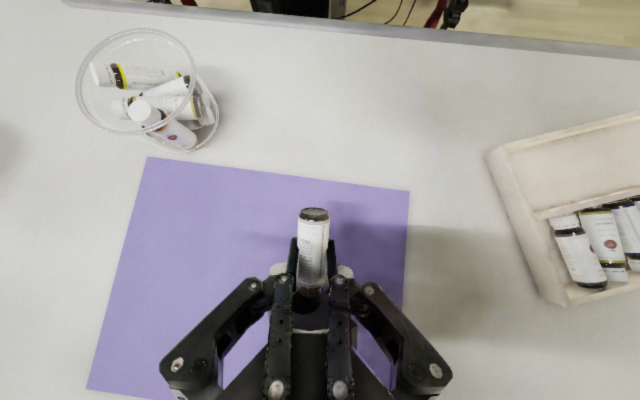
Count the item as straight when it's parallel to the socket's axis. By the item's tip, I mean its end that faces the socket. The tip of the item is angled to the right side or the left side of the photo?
It is angled to the left side.
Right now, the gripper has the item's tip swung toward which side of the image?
Left
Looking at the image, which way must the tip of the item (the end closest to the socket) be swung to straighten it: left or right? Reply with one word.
right
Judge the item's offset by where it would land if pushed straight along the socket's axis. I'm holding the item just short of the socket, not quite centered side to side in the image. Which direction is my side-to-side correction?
Leftward.
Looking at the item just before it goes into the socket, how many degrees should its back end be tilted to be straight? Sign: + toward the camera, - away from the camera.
+3°
